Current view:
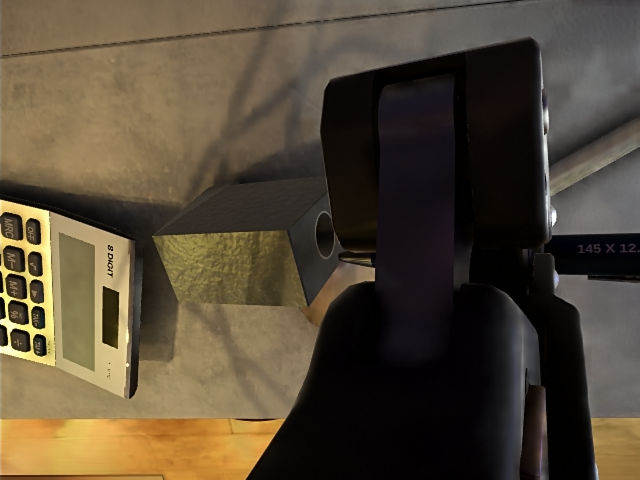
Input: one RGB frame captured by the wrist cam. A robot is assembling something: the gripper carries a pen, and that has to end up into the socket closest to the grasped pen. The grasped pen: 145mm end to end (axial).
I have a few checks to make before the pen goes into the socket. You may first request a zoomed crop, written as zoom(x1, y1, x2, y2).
zoom(270, 170, 420, 320)
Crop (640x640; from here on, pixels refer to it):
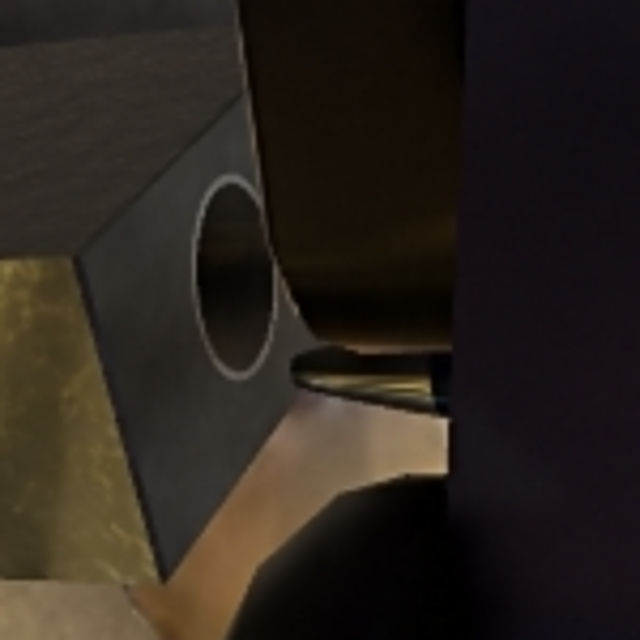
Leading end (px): (297, 370)
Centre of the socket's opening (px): (236, 277)
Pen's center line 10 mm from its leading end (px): (403, 369)
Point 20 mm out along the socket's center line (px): (452, 269)
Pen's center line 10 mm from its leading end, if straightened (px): (403, 369)
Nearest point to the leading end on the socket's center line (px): (283, 275)
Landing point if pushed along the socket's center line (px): (250, 371)
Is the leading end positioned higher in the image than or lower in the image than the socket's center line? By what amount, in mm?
Lower, 8.4 mm
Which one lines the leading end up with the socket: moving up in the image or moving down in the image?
Up
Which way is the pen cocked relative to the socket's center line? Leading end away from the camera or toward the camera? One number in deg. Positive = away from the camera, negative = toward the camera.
1
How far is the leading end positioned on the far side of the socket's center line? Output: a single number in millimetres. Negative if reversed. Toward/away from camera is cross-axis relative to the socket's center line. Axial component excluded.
2.5
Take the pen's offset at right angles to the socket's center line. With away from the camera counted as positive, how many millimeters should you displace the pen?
-2.5 mm
